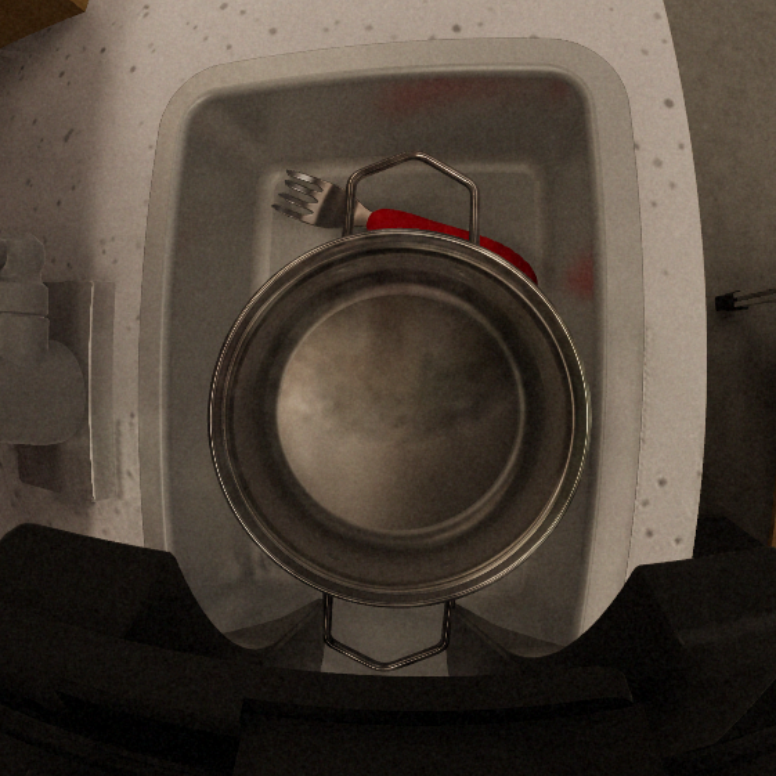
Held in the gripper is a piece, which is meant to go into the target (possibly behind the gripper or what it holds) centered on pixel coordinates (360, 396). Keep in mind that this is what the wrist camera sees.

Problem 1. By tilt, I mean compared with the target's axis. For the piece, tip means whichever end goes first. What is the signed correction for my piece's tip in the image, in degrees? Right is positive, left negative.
10°

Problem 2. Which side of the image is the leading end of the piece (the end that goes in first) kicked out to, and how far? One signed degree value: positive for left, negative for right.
10°

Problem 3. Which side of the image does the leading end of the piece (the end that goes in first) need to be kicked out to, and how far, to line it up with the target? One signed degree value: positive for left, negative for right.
-10°

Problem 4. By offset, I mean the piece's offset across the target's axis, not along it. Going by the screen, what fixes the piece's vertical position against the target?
Bring it higher

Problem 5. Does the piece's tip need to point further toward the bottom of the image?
No

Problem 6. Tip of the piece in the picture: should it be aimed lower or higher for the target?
higher

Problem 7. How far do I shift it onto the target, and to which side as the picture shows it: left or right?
15.4 mm to the left
